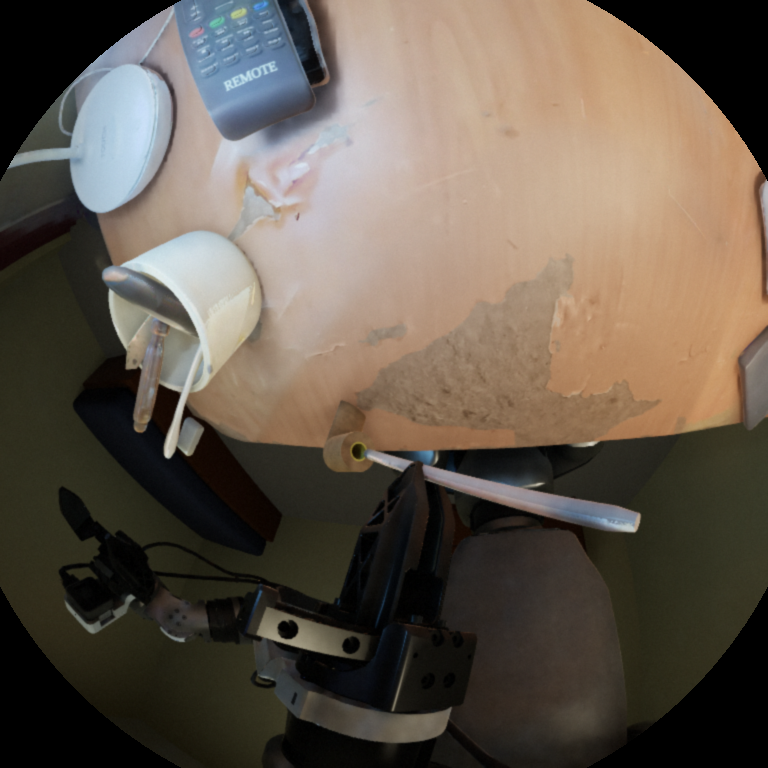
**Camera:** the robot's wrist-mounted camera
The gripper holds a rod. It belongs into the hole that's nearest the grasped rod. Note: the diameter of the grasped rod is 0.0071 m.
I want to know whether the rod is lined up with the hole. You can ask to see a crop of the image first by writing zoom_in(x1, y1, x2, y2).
zoom_in(320, 420, 420, 520)
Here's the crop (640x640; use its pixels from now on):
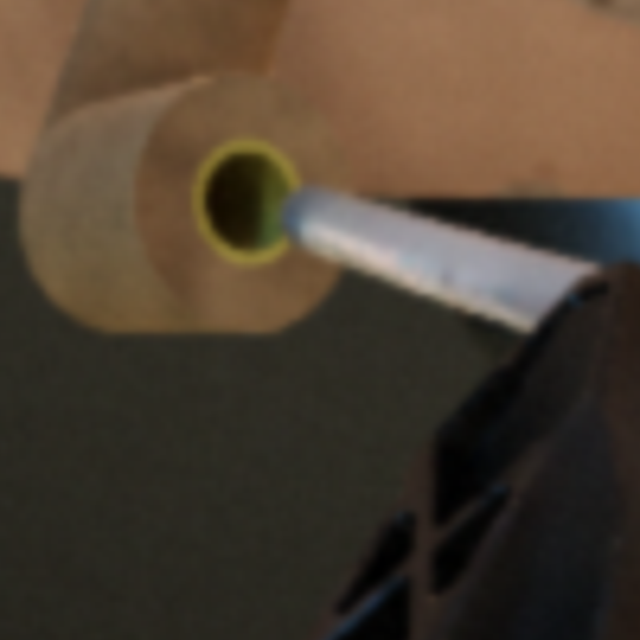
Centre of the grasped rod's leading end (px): [310, 217]
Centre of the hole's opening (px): [249, 202]
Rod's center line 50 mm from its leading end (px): [529, 289]
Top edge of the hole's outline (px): [243, 151]
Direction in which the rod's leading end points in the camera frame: [-0.42, 0.09, 0.90]
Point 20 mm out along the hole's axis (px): [351, 189]
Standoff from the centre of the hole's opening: 2.6 mm
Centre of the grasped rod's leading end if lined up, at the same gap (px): [261, 200]
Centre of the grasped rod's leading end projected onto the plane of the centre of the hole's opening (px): [297, 218]
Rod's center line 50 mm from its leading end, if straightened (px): [615, 180]
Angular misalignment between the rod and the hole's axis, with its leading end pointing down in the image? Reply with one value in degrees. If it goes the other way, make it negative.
-9
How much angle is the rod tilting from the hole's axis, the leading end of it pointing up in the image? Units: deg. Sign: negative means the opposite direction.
9
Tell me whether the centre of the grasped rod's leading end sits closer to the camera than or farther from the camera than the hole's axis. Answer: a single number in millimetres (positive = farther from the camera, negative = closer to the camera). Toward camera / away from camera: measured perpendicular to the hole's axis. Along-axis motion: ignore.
5.9
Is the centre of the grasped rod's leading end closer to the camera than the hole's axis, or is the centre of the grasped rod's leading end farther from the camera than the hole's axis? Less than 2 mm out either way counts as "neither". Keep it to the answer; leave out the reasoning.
Farther
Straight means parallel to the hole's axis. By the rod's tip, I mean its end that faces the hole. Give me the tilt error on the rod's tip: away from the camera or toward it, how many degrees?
Away from the camera, 11°
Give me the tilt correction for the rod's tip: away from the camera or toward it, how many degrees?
Toward the camera, 11°
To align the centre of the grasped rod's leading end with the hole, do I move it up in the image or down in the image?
Up
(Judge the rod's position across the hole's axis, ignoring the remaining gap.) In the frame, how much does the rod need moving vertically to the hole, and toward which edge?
2.4 mm, toward the top edge
